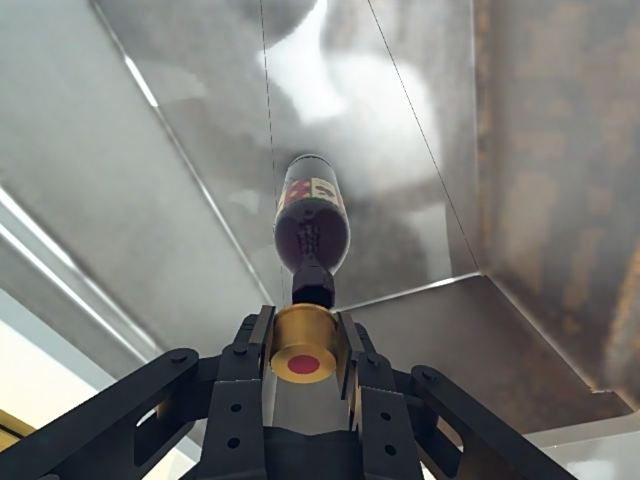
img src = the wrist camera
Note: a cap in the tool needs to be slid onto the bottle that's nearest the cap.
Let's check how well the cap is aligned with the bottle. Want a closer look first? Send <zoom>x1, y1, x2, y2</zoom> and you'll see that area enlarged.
<zoom>220, 220, 390, 390</zoom>
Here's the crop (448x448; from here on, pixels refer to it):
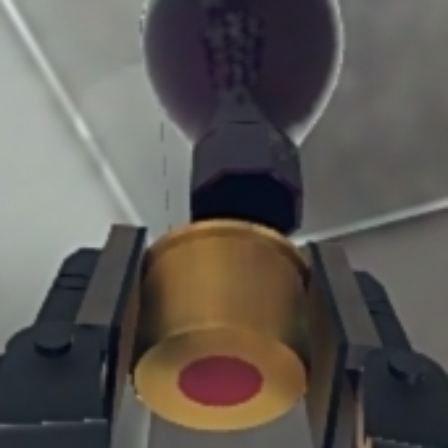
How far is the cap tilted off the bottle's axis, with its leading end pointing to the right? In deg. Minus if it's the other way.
+1
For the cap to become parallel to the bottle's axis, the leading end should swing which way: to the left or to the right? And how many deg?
left, 1°
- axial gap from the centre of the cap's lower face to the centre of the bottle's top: 22.3 mm
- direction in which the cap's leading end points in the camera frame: [-0.02, -0.53, 0.85]
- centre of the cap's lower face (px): (223, 283)
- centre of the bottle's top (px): (246, 211)
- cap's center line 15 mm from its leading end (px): (221, 355)
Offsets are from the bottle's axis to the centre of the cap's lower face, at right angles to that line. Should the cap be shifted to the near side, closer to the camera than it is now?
No
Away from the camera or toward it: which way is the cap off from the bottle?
toward
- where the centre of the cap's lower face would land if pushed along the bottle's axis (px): (225, 201)
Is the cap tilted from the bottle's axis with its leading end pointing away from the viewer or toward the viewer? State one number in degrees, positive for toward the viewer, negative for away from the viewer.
+2
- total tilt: 2°
